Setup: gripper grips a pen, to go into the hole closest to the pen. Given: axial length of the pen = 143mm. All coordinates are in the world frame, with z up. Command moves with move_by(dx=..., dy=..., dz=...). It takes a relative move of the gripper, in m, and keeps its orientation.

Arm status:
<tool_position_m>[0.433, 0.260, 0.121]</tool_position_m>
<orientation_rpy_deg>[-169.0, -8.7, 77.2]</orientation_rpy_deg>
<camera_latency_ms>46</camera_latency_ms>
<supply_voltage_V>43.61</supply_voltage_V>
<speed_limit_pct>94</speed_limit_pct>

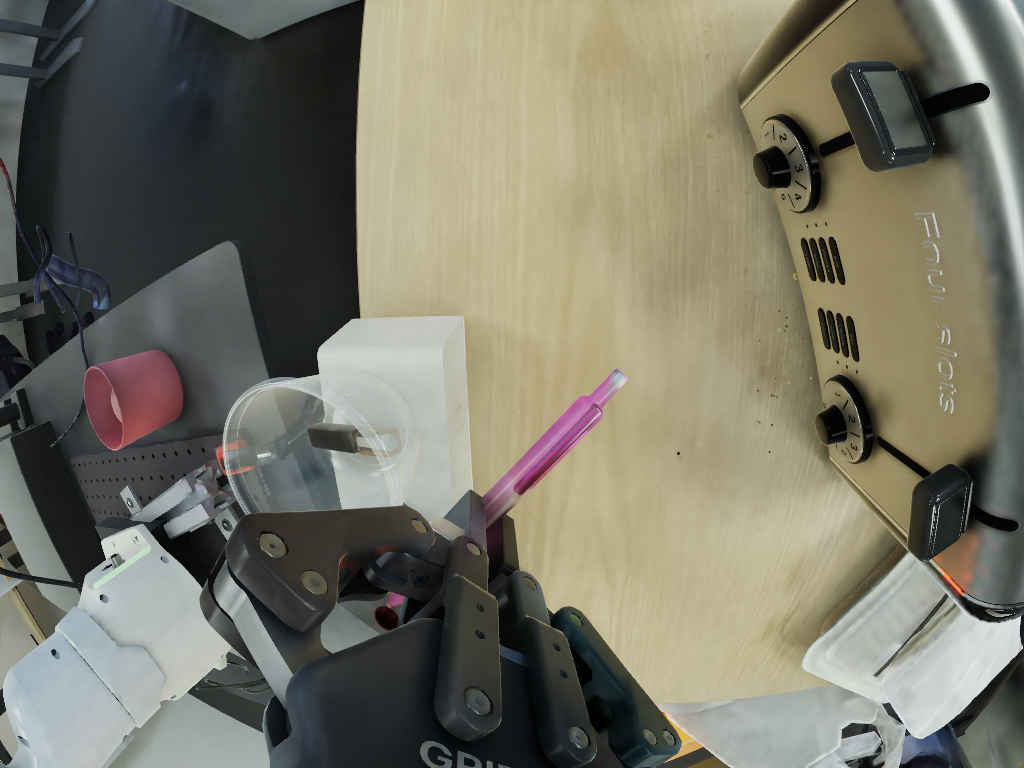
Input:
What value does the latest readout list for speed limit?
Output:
94%
